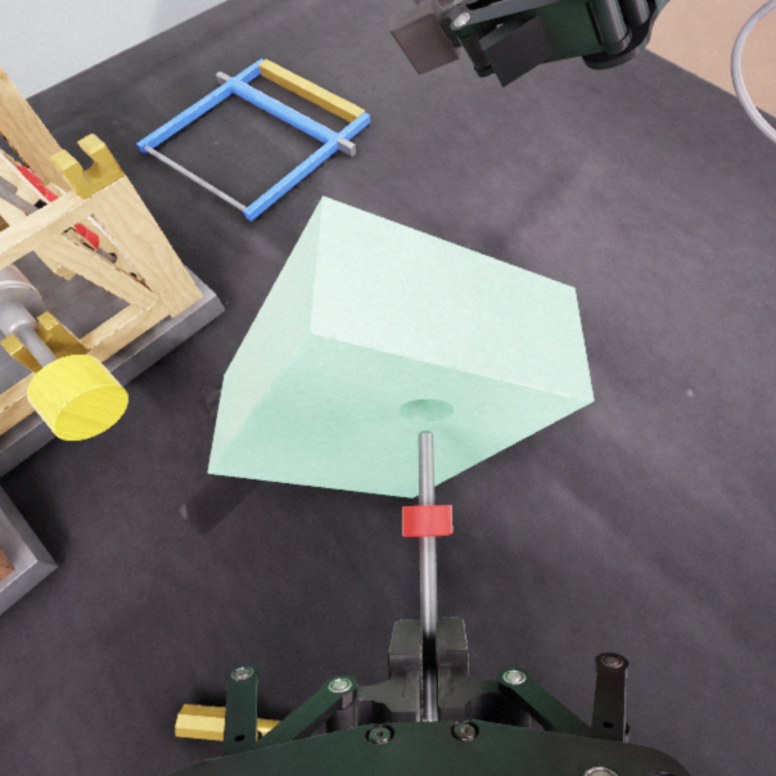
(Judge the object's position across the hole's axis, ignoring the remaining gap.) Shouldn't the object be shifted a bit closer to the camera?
No
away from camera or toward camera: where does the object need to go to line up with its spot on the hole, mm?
away from camera, 2.7 mm
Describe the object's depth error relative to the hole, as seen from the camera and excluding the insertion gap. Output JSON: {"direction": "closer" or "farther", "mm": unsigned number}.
{"direction": "closer", "mm": 2.7}
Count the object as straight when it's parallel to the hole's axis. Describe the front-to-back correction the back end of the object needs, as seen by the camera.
Leaning toward the camera
